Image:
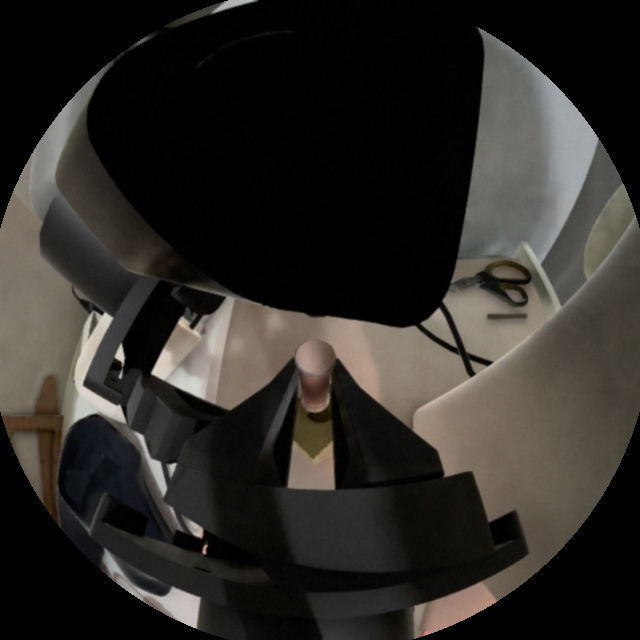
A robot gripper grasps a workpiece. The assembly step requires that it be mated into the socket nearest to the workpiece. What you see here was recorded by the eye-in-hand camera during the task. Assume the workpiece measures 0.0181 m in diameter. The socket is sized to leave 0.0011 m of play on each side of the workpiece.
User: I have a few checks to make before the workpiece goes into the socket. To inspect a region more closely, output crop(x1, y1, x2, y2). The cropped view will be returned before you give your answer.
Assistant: crop(260, 320, 380, 440)
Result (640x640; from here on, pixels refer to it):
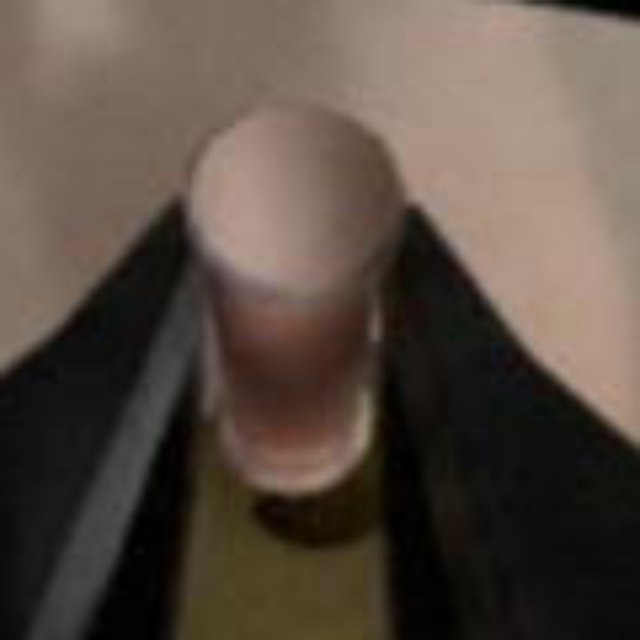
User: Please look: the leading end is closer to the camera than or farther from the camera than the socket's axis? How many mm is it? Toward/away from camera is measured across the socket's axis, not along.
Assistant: 2.6 mm farther
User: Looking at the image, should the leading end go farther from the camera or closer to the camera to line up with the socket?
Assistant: closer
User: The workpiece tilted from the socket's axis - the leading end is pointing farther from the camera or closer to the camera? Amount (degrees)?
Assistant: 0°
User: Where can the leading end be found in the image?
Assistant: (292, 422)
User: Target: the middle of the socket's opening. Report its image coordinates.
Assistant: (320, 473)
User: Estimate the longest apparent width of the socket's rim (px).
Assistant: 163
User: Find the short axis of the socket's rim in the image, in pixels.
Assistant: 150
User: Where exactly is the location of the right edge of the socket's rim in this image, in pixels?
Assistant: (402, 472)
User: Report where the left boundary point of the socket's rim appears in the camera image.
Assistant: (237, 472)
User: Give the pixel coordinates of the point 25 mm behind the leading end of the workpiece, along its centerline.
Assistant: (293, 334)
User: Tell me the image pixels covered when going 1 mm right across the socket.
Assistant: 8.0
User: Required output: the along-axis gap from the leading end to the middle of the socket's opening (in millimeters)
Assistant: 11.6
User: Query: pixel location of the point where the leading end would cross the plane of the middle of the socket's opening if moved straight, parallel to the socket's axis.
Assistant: (293, 454)
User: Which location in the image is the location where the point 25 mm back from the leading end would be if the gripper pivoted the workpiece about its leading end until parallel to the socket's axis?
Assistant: (289, 334)
